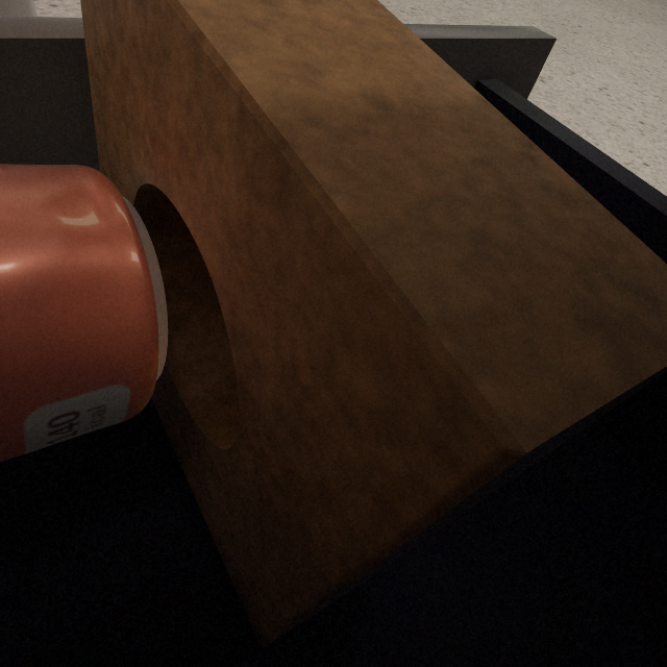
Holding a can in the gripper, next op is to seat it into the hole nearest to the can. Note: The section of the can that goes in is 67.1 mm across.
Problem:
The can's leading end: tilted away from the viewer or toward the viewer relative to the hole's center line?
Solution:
Away
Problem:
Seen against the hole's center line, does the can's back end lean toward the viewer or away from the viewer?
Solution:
Toward
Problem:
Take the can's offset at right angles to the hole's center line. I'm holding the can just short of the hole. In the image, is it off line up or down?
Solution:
up
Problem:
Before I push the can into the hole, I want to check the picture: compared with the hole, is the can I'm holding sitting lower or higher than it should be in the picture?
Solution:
higher
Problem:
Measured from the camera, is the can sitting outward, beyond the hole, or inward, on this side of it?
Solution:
Outward
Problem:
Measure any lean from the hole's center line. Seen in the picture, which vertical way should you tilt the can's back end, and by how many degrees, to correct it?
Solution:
Down, 4.7°
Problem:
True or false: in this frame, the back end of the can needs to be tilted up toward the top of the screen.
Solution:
False
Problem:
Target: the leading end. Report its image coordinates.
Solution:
(131, 291)
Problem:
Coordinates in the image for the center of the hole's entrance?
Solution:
(179, 320)
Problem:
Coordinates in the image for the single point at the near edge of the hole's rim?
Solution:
(223, 315)
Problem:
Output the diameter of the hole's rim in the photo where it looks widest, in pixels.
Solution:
277
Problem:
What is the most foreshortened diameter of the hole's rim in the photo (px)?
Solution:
71
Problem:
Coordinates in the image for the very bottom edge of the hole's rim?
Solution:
(217, 446)
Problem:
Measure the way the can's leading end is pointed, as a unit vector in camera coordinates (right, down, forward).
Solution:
[0.78, -0.20, 0.60]
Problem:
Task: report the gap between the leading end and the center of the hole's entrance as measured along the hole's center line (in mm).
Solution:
7.2
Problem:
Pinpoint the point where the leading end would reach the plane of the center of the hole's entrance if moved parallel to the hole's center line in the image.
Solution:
(157, 285)
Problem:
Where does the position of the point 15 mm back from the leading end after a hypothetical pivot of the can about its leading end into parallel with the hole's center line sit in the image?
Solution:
(71, 305)
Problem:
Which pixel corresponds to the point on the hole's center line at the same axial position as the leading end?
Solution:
(151, 328)
